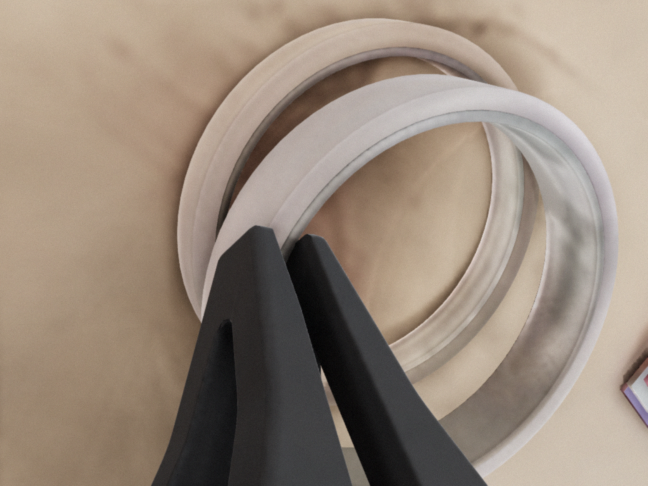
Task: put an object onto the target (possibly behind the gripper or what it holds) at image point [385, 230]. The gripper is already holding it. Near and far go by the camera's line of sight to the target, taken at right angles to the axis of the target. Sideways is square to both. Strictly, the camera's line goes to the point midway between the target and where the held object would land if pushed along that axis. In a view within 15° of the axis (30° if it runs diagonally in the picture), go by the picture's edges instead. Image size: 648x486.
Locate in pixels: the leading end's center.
[404, 288]
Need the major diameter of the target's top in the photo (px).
404 px
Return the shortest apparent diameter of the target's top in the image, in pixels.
322 px
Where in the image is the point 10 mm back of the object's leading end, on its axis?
[430, 306]
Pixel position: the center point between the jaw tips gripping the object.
[271, 244]
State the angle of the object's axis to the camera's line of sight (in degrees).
41 deg
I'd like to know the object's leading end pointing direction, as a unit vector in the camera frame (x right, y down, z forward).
[-0.45, -0.33, 0.83]
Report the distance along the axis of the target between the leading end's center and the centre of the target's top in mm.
4.4 mm
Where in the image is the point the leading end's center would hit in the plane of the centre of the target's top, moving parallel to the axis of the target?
[393, 280]
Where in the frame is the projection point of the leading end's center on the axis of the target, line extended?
[396, 237]
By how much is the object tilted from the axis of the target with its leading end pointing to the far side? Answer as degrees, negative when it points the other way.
1
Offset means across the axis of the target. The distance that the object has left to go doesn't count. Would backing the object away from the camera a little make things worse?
Yes
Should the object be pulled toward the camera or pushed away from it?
pulled
